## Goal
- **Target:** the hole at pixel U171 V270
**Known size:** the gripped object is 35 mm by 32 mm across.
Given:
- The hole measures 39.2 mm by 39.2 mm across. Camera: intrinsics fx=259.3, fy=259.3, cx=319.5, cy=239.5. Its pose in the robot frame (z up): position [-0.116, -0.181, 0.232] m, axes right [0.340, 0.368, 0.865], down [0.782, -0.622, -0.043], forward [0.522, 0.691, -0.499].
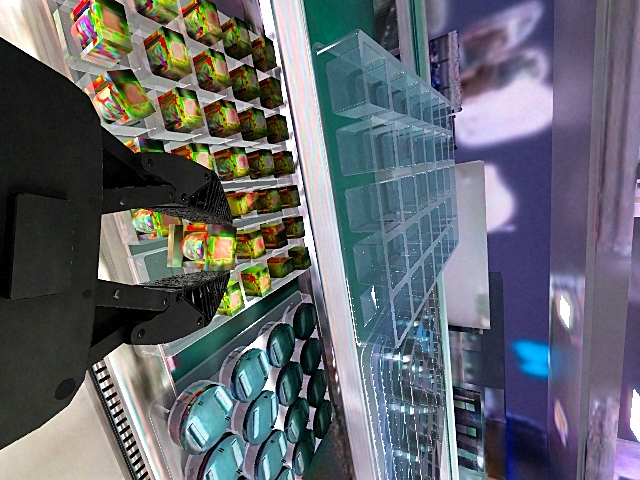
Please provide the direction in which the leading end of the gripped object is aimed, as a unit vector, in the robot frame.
[0.03, 0.14, -0.99]
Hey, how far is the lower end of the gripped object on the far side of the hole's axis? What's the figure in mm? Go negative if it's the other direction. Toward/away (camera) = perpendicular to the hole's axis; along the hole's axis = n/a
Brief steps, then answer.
Leading end at (188, 245), hole at (171, 270)
Gap along the axis ≈ 36.2 mm
Pushed straight in, it lands at (163, 247)
Its miss has a component of 9.0 px toward the camera
Scale that way ≈ 1.11 px/mm
Offset = 9.0 / 1.11 = 8.1 mm
So: -8.1
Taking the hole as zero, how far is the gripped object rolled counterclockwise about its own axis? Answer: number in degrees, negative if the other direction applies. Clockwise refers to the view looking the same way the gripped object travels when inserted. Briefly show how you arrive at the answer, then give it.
Across its leading end, its midline runs from (187, 261) to (188, 230)
Matched to the hole, that would run from (191, 260) to (184, 230)
So it's rolled about 16° clockwise
So: -16
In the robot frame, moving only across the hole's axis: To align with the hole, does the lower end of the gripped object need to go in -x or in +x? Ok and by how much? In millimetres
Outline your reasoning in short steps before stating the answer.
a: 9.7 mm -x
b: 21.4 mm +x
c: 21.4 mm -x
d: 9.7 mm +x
Move down in the image ≈ 21.3 mm, along [0.75, -0.66, 0.00]
Move away from the camera ≈ 8.2 mm, along [0.66, 0.75, 0.00]
x: 21.3 × 0.75 + 8.2 × 0.66 = 21.4 mm
So: b
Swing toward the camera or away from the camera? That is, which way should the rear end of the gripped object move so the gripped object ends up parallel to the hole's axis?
away
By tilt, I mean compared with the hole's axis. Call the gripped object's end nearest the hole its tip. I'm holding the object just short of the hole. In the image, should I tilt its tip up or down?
Down
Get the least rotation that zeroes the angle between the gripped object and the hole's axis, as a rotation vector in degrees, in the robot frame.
[-8, 2, 0]
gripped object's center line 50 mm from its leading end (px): (222, 247)
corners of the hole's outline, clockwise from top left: (142, 255), (186, 243), (196, 282), (155, 300)
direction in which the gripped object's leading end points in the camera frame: [-0.80, -0.02, 0.61]
